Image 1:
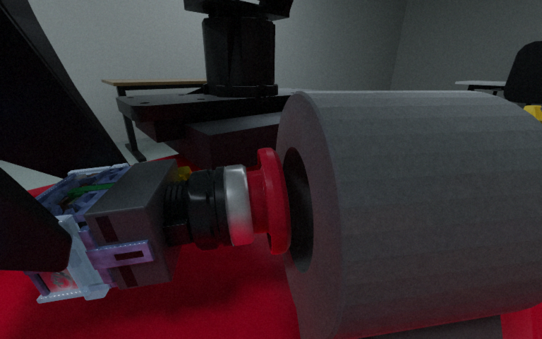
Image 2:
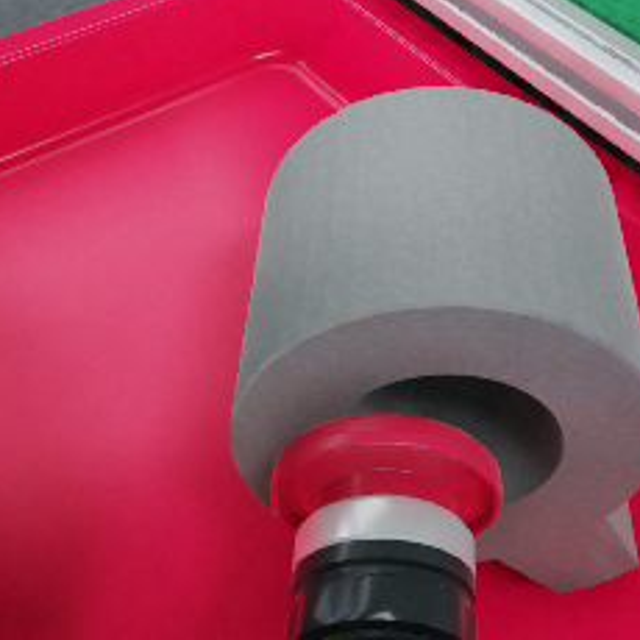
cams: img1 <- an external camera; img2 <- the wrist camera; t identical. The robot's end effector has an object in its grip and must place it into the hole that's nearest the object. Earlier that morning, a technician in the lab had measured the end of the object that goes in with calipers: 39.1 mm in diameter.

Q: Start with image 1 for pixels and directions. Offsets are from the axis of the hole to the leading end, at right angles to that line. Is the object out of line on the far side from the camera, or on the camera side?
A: On the far side from the camera, 9.5 mm.
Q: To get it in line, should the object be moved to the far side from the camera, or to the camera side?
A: To the camera side, 9.5 mm.
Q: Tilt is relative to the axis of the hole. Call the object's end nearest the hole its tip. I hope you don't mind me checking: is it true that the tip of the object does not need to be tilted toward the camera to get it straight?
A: Yes
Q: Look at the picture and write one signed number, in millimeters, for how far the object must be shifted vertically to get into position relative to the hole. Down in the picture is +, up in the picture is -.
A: +3.7 mm
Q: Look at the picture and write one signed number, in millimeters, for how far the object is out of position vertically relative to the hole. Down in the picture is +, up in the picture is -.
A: -3.7 mm
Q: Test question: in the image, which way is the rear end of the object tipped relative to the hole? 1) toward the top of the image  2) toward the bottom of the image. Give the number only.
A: 2
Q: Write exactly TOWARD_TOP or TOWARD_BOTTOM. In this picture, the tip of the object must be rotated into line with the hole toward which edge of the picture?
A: TOWARD_BOTTOM
